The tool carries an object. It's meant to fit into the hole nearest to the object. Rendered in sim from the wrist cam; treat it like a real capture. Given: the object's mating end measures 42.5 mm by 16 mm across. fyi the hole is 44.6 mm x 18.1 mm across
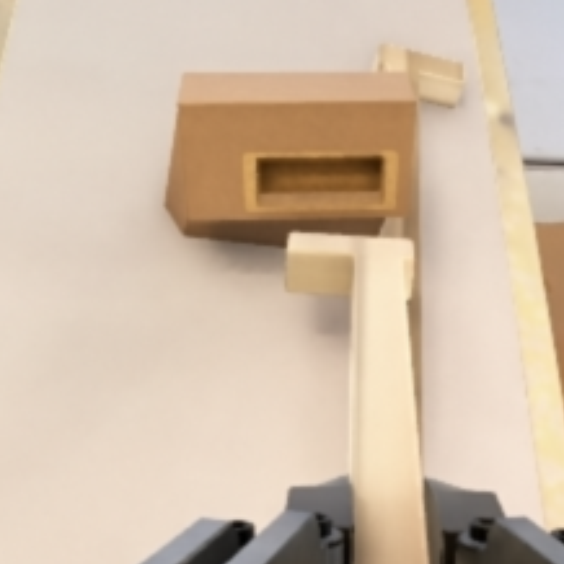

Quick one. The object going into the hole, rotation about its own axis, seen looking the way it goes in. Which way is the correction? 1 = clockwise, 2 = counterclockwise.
2

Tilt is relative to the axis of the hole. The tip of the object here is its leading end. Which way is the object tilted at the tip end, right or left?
Right

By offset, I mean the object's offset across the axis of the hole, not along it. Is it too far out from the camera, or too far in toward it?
Too far out from the camera, 22.2 mm.

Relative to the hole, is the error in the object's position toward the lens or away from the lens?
Away from the lens

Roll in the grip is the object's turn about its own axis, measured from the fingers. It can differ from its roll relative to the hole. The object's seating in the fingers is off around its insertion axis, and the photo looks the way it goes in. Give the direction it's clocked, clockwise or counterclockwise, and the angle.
clockwise, 2°

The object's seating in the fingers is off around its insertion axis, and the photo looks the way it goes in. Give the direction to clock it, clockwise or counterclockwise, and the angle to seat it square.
counterclockwise, 2°

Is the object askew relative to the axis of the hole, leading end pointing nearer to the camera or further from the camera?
Further

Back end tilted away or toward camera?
toward

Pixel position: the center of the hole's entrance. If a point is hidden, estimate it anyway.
[320, 181]

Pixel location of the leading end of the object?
[349, 256]

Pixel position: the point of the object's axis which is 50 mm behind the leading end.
[348, 323]

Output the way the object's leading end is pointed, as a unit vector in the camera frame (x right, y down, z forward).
[0.01, -0.54, 0.84]

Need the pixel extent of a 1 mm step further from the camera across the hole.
2.7

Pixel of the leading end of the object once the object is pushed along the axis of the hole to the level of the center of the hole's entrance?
[346, 236]

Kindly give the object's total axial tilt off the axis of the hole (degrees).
6°
